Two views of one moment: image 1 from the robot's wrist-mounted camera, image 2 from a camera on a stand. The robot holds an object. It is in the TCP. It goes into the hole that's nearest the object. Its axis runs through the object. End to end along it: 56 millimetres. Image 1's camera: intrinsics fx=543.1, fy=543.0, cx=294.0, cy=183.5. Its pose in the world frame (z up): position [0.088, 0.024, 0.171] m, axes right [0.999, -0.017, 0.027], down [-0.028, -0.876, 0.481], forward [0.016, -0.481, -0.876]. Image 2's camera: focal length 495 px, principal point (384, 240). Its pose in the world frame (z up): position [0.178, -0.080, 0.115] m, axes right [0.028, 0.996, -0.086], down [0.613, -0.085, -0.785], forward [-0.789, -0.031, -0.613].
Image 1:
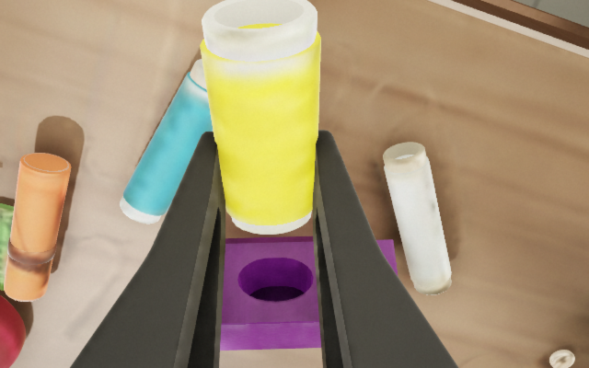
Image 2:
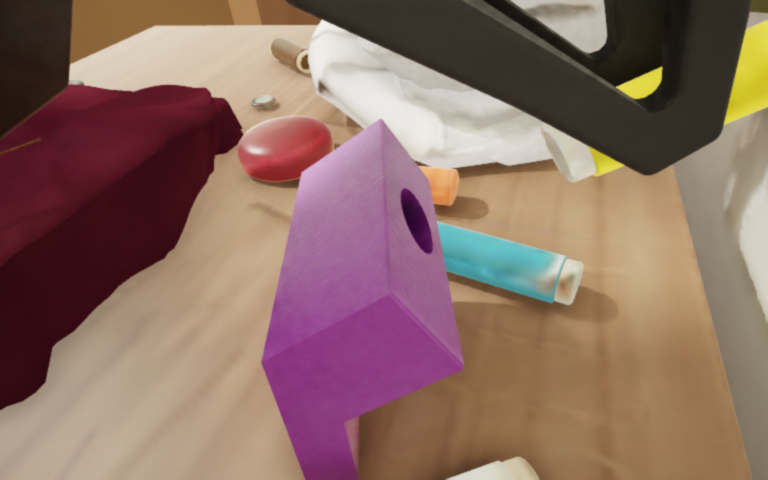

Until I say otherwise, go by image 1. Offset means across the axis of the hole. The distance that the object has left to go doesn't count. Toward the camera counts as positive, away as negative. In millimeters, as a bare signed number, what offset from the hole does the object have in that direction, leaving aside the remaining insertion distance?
-3.1
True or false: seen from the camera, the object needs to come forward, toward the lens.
True
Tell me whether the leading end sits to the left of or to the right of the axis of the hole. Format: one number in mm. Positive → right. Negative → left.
+0.3
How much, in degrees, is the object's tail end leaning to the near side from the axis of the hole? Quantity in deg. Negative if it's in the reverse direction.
-9
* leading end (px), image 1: (271, 216)
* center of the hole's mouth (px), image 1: (275, 279)
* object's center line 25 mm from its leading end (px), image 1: (265, 144)
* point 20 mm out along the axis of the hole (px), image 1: (273, 251)
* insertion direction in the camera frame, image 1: [0.00, 0.51, 0.86]
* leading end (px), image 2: (553, 153)
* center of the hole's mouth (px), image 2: (416, 219)
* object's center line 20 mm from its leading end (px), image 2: (650, 112)
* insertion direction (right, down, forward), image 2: [-0.81, 0.47, 0.34]
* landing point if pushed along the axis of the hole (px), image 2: (423, 228)
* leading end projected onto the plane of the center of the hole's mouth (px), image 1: (275, 268)
